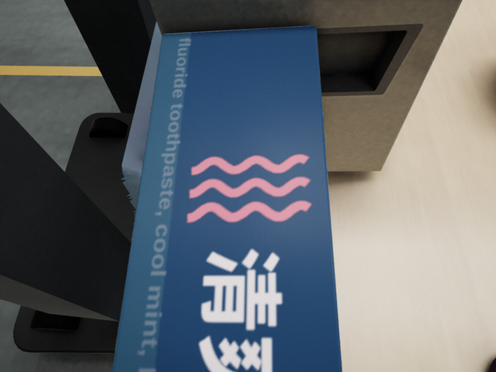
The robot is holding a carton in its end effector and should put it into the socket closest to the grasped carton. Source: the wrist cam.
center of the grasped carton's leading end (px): [236, 59]
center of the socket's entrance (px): [319, 66]
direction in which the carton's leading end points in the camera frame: [0.03, -0.92, 0.40]
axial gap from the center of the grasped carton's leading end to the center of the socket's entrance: 3 mm
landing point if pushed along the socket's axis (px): [236, 53]
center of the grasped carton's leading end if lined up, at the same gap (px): [319, 72]
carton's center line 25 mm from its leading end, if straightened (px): [231, 111]
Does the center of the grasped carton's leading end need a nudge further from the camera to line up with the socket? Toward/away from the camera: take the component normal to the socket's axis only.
yes
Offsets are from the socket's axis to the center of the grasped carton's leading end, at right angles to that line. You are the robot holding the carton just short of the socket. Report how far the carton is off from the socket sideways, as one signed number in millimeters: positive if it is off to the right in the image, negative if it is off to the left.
-31 mm
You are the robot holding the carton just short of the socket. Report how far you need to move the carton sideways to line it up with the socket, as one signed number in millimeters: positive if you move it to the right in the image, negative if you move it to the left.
+31 mm
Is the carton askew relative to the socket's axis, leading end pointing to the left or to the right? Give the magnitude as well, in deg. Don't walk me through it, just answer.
1° left
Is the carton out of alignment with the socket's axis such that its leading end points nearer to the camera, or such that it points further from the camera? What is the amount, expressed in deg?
5° nearer
